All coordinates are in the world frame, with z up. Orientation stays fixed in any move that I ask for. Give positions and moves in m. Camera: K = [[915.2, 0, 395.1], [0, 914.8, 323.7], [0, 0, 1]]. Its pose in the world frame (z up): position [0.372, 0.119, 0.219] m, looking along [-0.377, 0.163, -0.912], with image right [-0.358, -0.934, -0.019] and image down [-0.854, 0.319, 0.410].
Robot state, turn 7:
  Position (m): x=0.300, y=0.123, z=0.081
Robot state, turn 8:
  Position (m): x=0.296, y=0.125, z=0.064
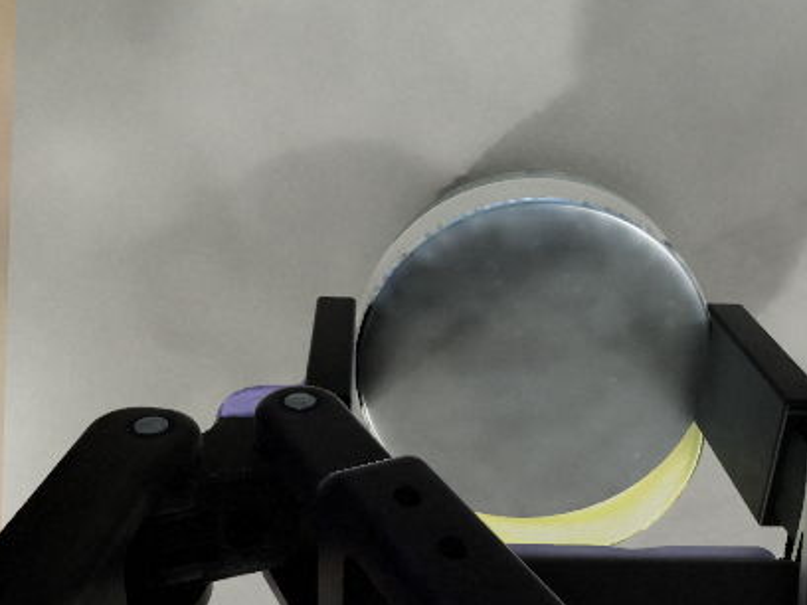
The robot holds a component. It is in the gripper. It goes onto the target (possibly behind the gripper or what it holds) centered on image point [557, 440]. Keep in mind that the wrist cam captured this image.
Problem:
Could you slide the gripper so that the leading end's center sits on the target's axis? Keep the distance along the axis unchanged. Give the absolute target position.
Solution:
x=0.273, y=0.125, z=0.064
